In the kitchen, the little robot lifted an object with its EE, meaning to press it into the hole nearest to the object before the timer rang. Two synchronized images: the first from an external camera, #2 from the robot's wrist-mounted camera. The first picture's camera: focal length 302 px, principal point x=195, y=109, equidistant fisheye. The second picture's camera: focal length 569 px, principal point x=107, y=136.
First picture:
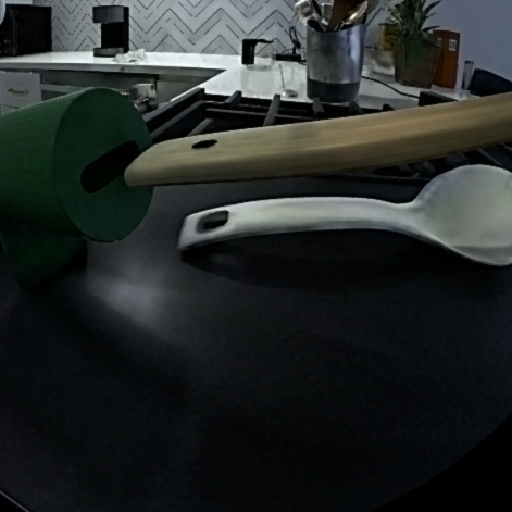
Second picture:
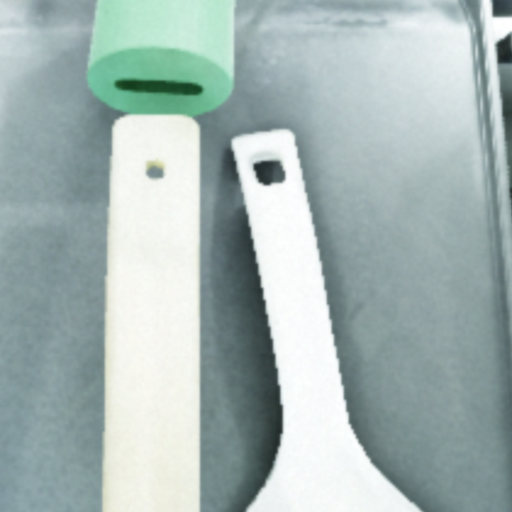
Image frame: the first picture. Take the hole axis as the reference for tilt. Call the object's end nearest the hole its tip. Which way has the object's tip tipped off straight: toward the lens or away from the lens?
Toward the lens, by 4°.

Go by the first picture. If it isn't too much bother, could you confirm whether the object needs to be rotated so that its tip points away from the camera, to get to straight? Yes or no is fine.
Yes
